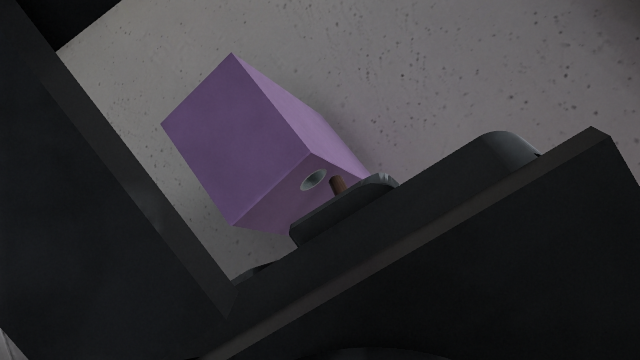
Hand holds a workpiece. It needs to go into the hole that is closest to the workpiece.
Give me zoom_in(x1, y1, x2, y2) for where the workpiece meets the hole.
zoom_in(280, 140, 380, 240)
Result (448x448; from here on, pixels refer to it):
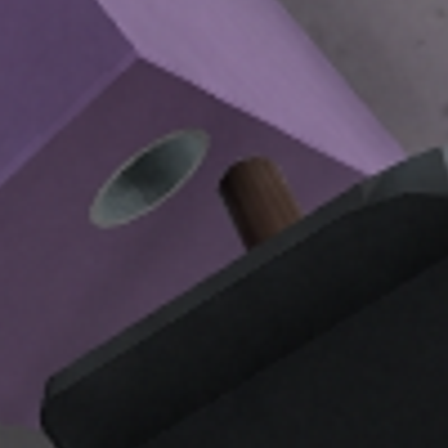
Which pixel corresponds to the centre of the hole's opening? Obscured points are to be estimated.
(150, 178)
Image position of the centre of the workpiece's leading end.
(243, 171)
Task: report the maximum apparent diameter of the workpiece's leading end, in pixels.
66
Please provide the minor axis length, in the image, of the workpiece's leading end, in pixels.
32
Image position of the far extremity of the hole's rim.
(164, 195)
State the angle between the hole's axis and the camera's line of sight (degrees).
68
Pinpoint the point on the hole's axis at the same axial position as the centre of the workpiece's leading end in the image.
(166, 199)
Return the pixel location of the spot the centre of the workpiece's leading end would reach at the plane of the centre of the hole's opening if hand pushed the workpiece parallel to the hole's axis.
(226, 150)
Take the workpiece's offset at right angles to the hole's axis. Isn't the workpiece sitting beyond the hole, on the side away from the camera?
Yes
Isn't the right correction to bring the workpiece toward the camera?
Yes
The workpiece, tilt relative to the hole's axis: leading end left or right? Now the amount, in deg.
10 degrees right
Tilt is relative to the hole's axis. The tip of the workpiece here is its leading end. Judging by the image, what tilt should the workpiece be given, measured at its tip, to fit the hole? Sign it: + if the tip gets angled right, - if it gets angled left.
-10°
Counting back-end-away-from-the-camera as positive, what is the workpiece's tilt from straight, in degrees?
-9 degrees
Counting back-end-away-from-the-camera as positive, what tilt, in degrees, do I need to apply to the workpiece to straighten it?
9 degrees
